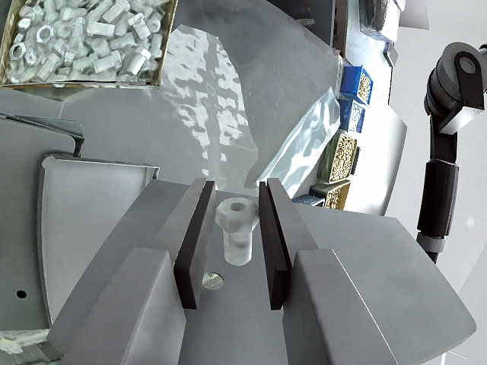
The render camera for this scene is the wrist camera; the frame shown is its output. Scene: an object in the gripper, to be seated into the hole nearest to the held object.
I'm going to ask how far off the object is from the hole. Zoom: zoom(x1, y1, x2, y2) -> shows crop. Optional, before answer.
zoom(140, 200, 290, 350)
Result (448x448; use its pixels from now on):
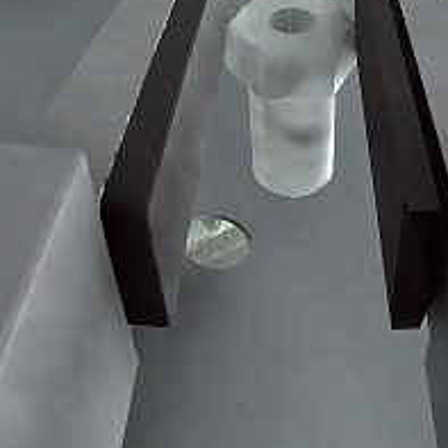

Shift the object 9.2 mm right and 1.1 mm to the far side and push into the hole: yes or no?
No. That move goes the wrong way. Swing the object's rear end 10° right, pivoting on its leading end. Shift the object 9.2 mm left and 1.1 mm to the far side. Then slide it straight in.
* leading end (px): (293, 171)
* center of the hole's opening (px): (215, 241)
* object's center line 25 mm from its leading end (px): (291, 20)
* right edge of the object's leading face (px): (332, 173)
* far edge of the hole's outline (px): (221, 216)
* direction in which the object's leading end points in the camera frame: [-0.01, 0.90, 0.44]
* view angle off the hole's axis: 39°
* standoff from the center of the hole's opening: 20.2 mm
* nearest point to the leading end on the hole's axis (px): (229, 152)
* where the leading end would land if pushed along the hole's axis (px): (271, 258)
